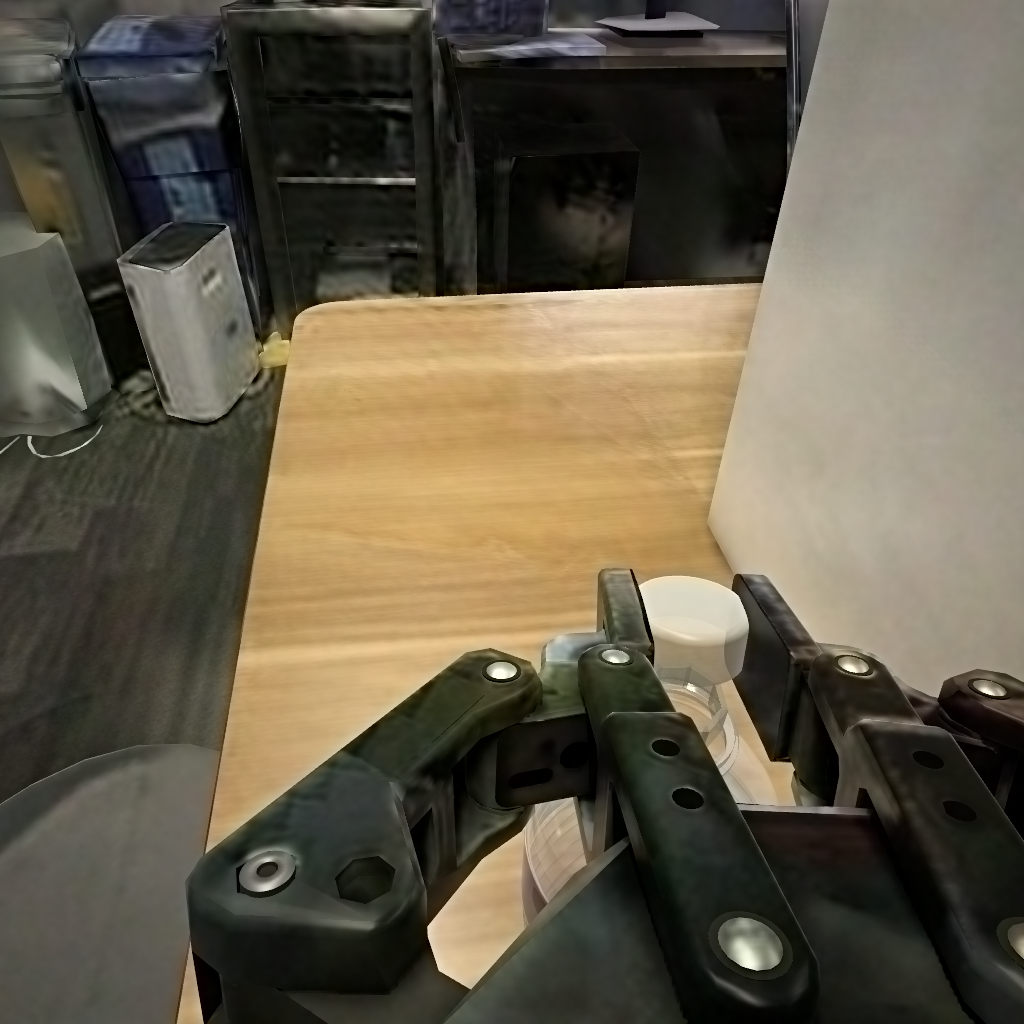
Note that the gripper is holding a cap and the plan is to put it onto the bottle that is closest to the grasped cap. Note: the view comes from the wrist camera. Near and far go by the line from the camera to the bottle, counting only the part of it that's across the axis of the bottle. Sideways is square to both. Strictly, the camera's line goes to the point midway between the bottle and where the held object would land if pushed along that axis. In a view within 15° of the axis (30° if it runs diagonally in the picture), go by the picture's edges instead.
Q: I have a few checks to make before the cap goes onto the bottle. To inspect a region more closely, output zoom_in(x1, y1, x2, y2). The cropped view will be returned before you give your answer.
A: zoom_in(600, 580, 790, 770)
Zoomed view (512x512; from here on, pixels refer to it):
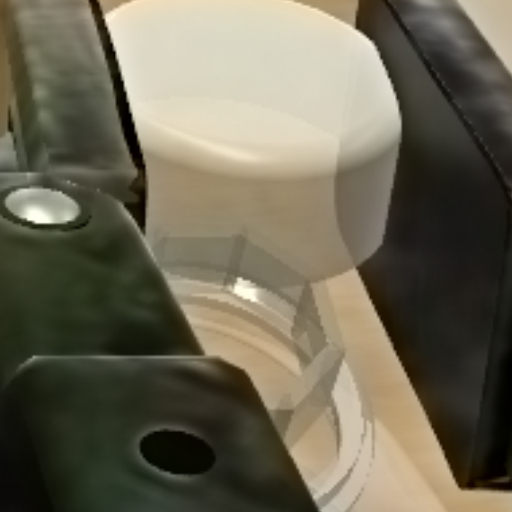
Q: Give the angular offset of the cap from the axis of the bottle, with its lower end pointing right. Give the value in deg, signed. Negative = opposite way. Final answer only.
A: 5
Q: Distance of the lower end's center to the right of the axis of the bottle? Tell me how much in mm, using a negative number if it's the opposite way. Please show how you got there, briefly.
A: Lower end at (224, 186), bottle at (222, 311)
Gap along the axis ≈ 14.6 mm
Pushed straight on, it lands at (195, 303)
Its miss has a component of 27.8 px left
Scale that way ≈ 12.49 px/mm
Offset = 27.8 / 12.49 = 2.2 mm
Answer: -2.2
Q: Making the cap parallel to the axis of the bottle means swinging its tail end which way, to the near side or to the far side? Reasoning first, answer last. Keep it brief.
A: Lower end at (224, 186)
10 mm back along its center line: (238, 78)
If it were straight, that would be at (245, 98)
The difference has a component of 19.9 px to the far side
At about 9.22 px/mm, that's 19.9 / 9.22 = 2.2 mm
Its tail end leans asin(2.2 / 10) = 13° that way, so its lower end points to the near side
Answer: Near side
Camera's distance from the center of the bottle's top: 18.0 cm
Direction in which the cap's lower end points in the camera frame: [-0.01, 0.90, 0.43]
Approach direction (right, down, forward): [-0.02, 0.78, 0.63]
